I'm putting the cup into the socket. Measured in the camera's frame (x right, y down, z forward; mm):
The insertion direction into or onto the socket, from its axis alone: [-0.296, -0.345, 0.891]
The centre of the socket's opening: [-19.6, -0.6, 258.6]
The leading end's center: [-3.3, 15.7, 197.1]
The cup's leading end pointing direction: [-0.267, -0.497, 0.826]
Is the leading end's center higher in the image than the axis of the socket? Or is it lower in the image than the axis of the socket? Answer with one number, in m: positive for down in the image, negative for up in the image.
-0.0070
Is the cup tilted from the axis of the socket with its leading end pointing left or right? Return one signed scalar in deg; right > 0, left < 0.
1.5
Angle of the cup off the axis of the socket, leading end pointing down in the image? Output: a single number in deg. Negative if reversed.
-9.5
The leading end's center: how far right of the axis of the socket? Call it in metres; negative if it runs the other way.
-0.0031
